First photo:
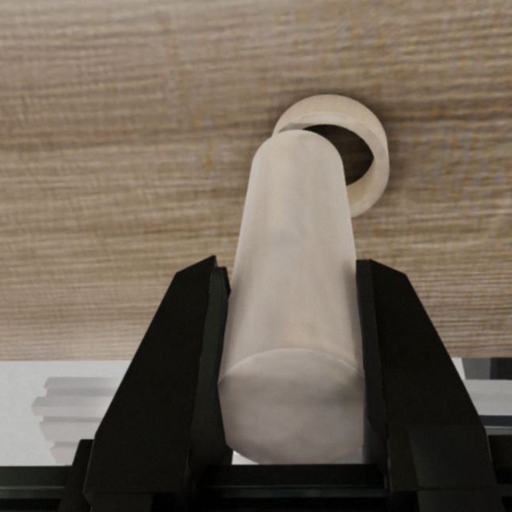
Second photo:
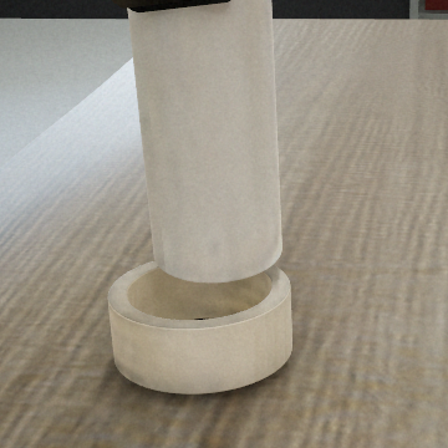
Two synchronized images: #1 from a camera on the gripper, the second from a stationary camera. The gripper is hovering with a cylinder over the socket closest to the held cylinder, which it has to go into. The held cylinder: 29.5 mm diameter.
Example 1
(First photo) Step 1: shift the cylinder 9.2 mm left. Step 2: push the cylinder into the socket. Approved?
No. That move goes the wrong way. Tilt the cylinder's tail end 5.3° left and 2.1° farther from the camera, pivoting on its leading end. Shift the cylinder 9.2 mm right. Then guide it straight in.
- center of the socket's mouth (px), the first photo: (326,169)
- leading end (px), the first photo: (297,171)
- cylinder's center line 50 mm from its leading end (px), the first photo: (295,266)
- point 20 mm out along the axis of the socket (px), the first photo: (322,201)
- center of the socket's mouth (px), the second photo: (199,287)
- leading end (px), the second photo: (218,252)
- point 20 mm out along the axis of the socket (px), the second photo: (194,204)
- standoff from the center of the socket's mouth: 5.1 mm
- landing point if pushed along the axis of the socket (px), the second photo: (219,272)
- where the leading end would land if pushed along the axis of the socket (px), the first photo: (298,163)
